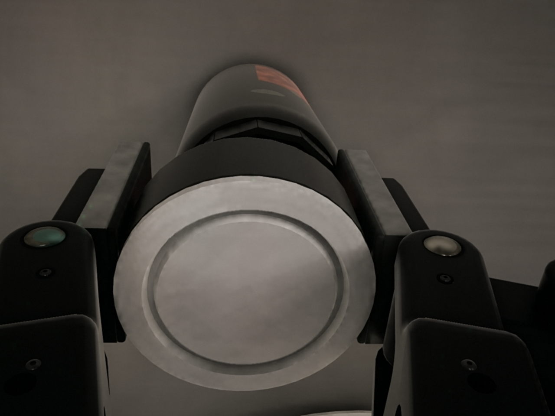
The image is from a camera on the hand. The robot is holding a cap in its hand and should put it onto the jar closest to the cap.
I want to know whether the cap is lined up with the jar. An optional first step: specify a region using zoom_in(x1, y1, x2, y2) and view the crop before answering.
zoom_in(120, 80, 450, 410)
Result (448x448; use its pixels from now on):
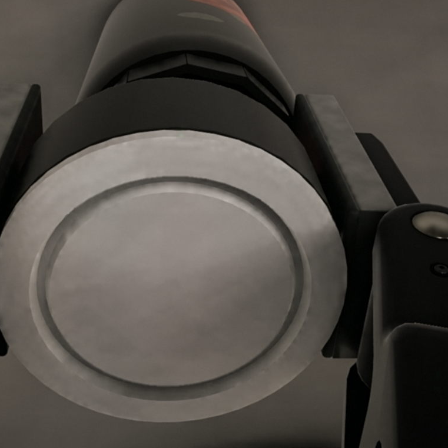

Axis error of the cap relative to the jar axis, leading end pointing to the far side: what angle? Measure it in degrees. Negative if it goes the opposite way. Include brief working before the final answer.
Leading end at (169, 219)
10 mm back along its center line: (171, 263)
If it were straight, that would be at (170, 255)
The difference has a component of 8.0 px to the far side
At about 7.14 px/mm, that's 8.0 / 7.14 = 1.1 mm
Its rear end leans asin(1.1 / 10) = 6° that way, so its leading end points to the near side
Final answer: -6

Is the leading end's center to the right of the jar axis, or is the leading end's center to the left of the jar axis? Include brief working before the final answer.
Leading end at (169, 219), jar at (190, 176)
Gap along the axis ≈ 15.9 mm
Pushed straight on, it lands at (168, 175)
Its miss has a component of 22.6 px left
Scale that way ≈ 6.4 px/mm
Offset = 22.6 / 6.4 = 3.5 mm
Final answer: Left

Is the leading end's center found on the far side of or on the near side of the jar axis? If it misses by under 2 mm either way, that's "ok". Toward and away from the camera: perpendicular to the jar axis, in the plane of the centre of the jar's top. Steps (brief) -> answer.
Leading end at (169, 219), jar at (190, 176)
Gap along the axis ≈ 15.9 mm
Pushed straight on, it lands at (168, 175)
Its miss has a component of 2.3 px to the near side
Scale that way ≈ 5.91 px/mm
Offset = 2.3 / 5.91 = 0.4 mm
Final answer: ok
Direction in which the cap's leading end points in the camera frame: [-0.07, -0.48, 0.87]
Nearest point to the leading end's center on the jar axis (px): (195, 220)
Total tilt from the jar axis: 6°
